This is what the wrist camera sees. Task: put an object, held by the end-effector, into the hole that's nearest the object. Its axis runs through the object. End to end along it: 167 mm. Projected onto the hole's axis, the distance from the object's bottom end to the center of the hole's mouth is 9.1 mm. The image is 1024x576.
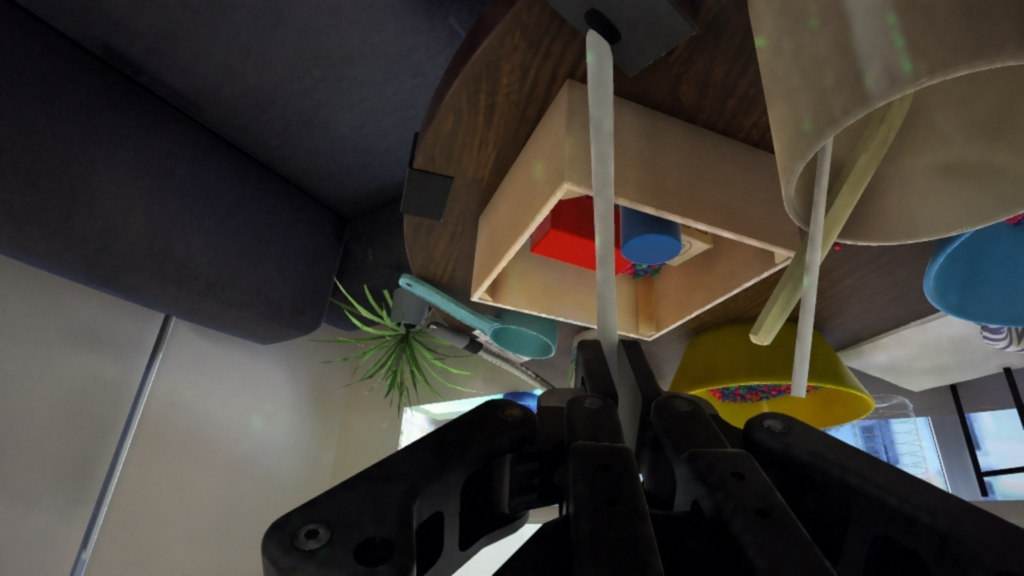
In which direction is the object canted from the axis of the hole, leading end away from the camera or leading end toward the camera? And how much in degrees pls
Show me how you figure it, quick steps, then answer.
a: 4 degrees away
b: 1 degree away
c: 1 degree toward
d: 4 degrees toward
Leading end at [599, 38]
50 mm back along its center line: [602, 145]
If it were straight, that would be at [599, 138]
The difference has a component of 6.8 px away from the camera
At about 1.96 px/mm, that's 6.8 / 1.96 = 3.5 mm
Its tail end leans asin(3.5 / 50) = 4° that way, so its leading end points toward the camera
Answer: d

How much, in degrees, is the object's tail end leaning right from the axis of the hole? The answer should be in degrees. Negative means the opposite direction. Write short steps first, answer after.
Leading end at [599, 38]
50 mm back along its center line: [602, 145]
If it were straight, that would be at [599, 138]
The difference has a component of 2.5 px right
At about 2.91 px/mm, that's 2.5 / 2.91 = 0.9 mm
Its tail end leans asin(0.9 / 50) = 1° that way, so its leading end points left
Answer: 1

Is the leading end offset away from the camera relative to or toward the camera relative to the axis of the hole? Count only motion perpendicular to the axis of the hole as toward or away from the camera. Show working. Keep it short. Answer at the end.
Leading end at [599, 38], hole at [603, 27]
Gap along the axis ≈ 9.1 mm
Pushed straight in, it lands at [599, 22]
Its miss has a component of 4.8 px toward the camera
Scale that way ≈ 2.2 px/mm
Offset = 4.8 / 2.2 = 2.2 mm
Answer: Toward

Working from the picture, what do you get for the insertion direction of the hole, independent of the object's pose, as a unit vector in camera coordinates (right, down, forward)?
[0.07, -0.89, 0.45]

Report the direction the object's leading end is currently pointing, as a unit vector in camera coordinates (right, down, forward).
[0.04, -0.92, 0.39]

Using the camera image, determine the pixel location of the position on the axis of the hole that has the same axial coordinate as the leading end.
[603, 43]
